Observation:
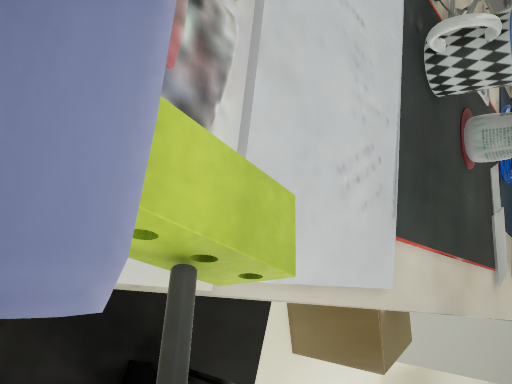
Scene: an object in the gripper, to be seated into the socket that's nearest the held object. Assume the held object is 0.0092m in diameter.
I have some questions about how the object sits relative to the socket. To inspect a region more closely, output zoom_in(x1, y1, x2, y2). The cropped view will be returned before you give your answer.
zoom_in(110, 240, 250, 380)
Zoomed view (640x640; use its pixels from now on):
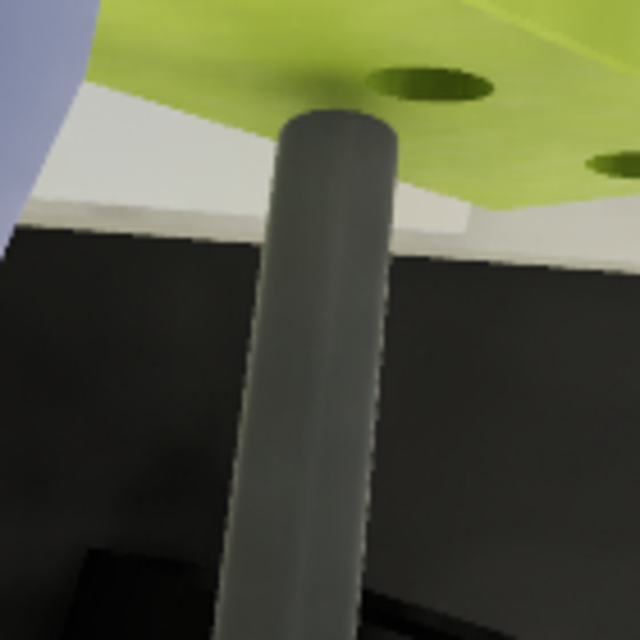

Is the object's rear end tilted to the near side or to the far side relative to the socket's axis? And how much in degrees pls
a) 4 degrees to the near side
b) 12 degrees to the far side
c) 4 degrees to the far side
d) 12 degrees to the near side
d

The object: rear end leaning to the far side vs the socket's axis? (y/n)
no
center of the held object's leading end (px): (340,131)
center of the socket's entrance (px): (429,85)
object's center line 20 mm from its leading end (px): (311,395)
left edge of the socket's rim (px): (361,80)
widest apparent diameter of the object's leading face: 121 px
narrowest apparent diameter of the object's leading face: 52 px
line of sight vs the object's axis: 65 degrees
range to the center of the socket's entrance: 14.9 cm
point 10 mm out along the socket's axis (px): (417,219)
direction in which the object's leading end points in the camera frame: [0.00, -0.81, 0.59]
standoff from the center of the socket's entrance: 3 mm
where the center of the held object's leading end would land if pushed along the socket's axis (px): (343,93)
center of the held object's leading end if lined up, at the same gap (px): (426,123)
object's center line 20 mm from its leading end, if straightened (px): (311,408)
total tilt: 12 degrees
